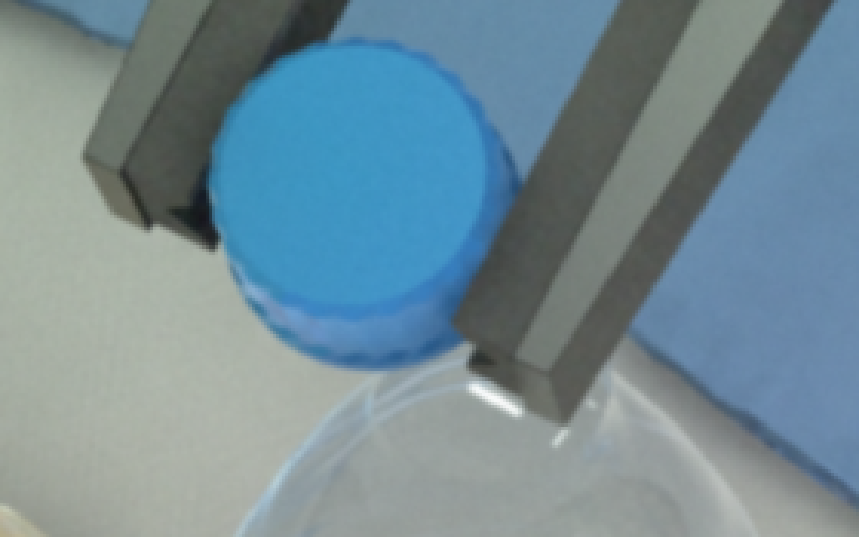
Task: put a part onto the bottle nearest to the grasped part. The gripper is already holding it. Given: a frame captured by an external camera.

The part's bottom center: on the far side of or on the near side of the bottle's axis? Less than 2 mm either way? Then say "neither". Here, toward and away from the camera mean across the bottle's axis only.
far side
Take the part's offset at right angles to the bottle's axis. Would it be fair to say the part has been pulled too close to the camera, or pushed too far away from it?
pushed
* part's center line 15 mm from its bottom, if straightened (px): (373,152)
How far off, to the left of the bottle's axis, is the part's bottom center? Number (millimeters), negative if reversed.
11.8
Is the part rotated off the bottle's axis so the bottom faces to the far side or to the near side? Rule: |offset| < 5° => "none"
far side
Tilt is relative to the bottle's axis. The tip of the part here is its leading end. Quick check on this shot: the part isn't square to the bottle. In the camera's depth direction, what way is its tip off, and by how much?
Away from the camera, 16°
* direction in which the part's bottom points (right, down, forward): [0.05, 0.23, 0.97]
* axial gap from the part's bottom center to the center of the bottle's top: 8.5 mm
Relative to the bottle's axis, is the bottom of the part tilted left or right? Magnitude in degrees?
6° right
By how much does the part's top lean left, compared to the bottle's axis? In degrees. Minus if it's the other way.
6
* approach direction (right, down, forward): [-0.04, 0.49, 0.87]
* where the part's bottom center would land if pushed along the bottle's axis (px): (379,265)
